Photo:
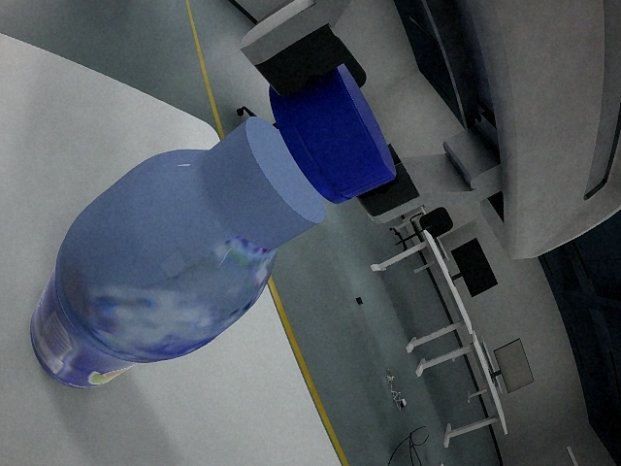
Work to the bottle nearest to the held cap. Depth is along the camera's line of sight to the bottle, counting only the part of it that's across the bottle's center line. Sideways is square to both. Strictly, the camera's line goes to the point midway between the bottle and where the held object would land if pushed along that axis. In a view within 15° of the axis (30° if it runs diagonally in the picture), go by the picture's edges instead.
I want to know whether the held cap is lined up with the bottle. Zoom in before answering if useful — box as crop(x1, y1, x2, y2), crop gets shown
crop(210, 50, 450, 290)
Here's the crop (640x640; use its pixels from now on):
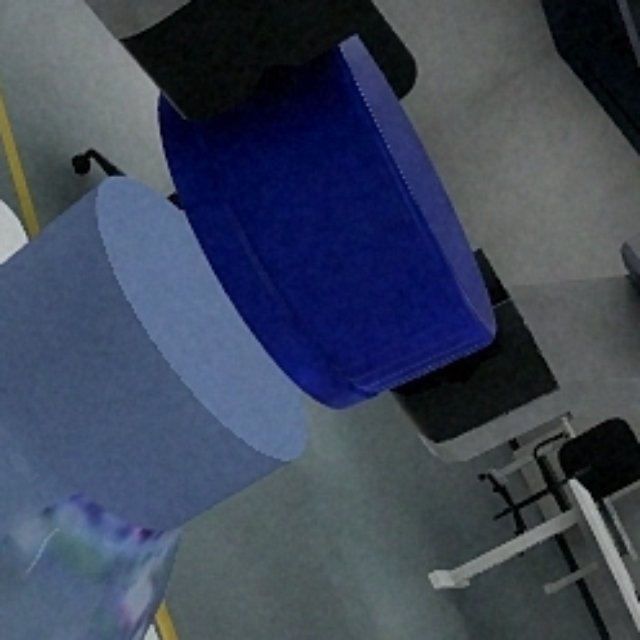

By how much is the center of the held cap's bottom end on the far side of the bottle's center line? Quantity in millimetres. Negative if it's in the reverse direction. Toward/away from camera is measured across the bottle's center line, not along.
6.0

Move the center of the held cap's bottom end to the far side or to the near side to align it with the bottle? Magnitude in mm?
Near side, 6.0 mm

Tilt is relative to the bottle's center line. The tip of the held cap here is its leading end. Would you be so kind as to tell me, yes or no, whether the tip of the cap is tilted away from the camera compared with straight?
Yes

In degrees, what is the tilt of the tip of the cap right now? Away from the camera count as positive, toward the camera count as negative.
+4°
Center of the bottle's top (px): [211, 311]
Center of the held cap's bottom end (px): [268, 236]
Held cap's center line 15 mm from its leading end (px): [393, 173]
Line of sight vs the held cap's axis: 74°
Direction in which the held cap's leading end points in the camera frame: [-0.85, 0.34, 0.41]
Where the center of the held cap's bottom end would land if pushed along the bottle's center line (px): [209, 277]
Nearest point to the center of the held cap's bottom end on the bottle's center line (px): [274, 268]
